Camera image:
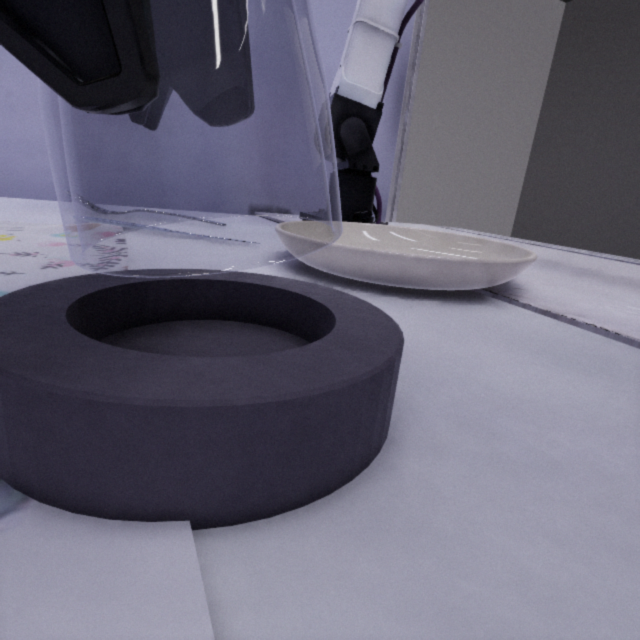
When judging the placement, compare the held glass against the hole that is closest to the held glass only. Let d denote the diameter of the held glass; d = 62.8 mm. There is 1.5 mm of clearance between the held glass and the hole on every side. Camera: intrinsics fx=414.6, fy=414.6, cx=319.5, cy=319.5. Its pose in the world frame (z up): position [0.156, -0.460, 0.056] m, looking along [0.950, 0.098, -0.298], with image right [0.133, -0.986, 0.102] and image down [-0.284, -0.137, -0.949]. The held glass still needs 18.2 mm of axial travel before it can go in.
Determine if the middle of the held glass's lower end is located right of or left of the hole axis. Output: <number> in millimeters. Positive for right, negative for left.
0.4
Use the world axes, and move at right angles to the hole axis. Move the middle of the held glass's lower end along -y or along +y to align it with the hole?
+y
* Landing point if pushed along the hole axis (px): [213, 309]
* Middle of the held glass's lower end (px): [215, 238]
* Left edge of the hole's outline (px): [72, 303]
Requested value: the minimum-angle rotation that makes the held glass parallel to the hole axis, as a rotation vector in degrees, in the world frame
[8, 8, 0]
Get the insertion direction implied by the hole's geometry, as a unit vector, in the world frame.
[0.00, 0.00, -1.00]
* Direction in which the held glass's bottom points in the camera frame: [0.05, 0.91, 0.40]
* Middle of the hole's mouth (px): [211, 307]
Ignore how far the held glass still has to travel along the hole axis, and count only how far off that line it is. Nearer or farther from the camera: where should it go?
farther
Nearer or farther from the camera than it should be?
nearer
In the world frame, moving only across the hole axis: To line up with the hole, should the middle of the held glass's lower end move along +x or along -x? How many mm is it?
+x, 1.5 mm
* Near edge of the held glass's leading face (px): [217, 275]
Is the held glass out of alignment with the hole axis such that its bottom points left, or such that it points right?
Right
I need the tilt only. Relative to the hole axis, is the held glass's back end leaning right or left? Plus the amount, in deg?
Left, 10 degrees
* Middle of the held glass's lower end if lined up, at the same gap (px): [213, 237]
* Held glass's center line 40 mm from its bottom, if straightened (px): [220, 53]
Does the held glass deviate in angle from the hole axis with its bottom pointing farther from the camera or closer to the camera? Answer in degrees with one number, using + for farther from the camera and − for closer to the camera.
4
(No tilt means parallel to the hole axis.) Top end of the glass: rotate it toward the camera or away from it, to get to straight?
Away
